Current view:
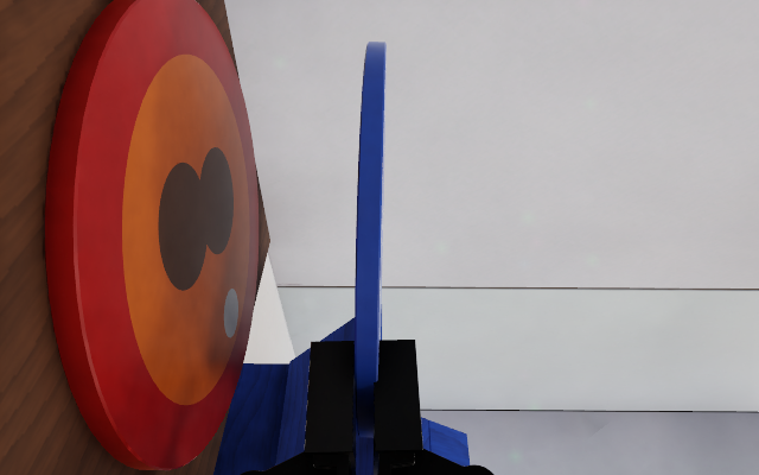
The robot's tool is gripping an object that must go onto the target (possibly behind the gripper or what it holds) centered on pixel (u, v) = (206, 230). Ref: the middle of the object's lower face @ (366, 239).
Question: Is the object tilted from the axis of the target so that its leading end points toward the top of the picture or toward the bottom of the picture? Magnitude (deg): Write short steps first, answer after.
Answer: Leading end at (366, 239)
10 mm back along its center line: (406, 239)
If it were straight, that would be at (406, 239)
The difference has a component of 0.7 px toward the bottom of the picture
At about 4.01 px/mm, that's 0.7 / 4.01 = 0.2 mm
Its tail end leans asin(0.2 / 10) = 1° that way, so its leading end points toward the top of the picture
Answer: 1° up
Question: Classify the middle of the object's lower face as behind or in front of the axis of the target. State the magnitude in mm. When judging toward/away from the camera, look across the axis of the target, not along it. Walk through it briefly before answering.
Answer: Leading end at (366, 239), target at (206, 230)
Gap along the axis ≈ 33.1 mm
Pushed straight on, it lands at (233, 238)
Its miss has a component of 27.0 px away from the viewer
Scale that way ≈ 1.37 px/mm
Offset = 27.0 / 1.37 = 19.7 mm
Answer: 19.7 mm behind
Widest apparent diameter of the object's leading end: 393 px
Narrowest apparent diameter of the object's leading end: 16 px
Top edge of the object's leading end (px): (370, 54)
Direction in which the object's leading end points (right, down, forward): [-1.00, -0.02, 0.01]
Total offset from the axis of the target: 19.9 mm
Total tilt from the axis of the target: 1°
